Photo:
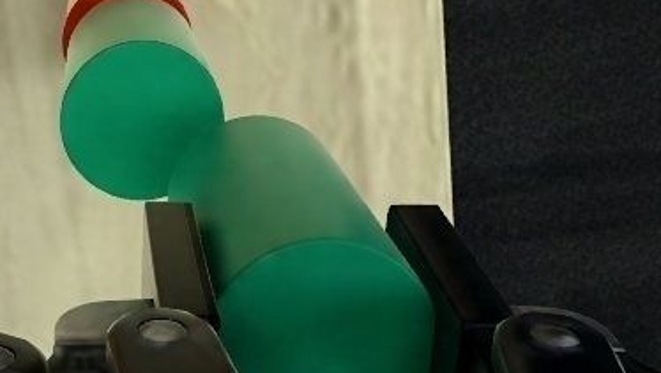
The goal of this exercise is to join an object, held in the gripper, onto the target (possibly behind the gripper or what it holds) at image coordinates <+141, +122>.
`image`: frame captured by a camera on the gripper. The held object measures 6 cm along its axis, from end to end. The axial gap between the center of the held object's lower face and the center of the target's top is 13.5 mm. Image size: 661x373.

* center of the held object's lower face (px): (253, 198)
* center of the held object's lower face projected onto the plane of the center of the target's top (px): (244, 176)
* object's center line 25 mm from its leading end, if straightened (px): (273, 248)

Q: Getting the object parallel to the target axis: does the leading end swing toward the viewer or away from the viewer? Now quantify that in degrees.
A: 1° away

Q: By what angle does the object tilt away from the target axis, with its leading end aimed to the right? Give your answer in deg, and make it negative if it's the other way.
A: -1

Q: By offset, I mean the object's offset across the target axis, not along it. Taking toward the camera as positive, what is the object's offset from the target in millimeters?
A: -15 mm

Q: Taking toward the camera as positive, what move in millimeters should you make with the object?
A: 15 mm
